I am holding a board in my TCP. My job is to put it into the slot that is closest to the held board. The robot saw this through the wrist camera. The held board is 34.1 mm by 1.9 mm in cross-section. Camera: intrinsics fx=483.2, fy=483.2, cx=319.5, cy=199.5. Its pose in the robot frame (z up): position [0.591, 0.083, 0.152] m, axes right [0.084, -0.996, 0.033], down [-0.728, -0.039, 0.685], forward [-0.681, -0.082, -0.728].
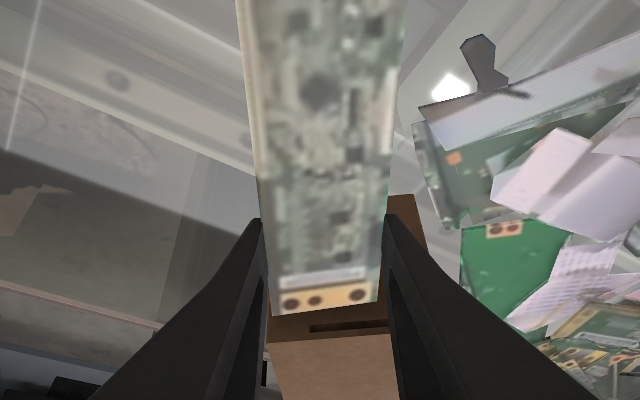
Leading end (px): [324, 306]
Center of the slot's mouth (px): [360, 324]
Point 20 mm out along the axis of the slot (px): [358, 289]
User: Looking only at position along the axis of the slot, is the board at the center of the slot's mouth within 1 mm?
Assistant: No
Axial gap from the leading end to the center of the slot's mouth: 12 mm
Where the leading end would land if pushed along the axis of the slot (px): [327, 327]
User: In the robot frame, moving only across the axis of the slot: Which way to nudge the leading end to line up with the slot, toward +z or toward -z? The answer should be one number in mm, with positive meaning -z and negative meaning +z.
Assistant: 0
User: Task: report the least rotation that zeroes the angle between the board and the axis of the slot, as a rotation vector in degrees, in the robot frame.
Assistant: [1, -4, 5]
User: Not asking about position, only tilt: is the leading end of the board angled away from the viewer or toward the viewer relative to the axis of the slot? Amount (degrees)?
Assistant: Toward, 4°
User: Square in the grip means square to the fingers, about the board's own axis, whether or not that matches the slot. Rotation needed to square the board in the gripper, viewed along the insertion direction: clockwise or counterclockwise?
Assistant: Clockwise
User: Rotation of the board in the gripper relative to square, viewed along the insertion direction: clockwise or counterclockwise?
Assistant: Counterclockwise
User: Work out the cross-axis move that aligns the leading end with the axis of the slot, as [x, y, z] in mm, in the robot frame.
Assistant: [2.0, -11.1, 0.1]
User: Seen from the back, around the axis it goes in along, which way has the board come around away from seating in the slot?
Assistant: Counterclockwise
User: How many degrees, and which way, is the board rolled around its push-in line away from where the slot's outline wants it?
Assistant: 8° counterclockwise.
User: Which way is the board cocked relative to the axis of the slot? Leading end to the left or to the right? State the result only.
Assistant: Left
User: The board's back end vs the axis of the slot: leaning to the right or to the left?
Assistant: Right
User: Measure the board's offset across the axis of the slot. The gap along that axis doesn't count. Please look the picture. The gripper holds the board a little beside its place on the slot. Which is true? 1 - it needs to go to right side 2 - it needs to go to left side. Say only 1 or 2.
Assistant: 1
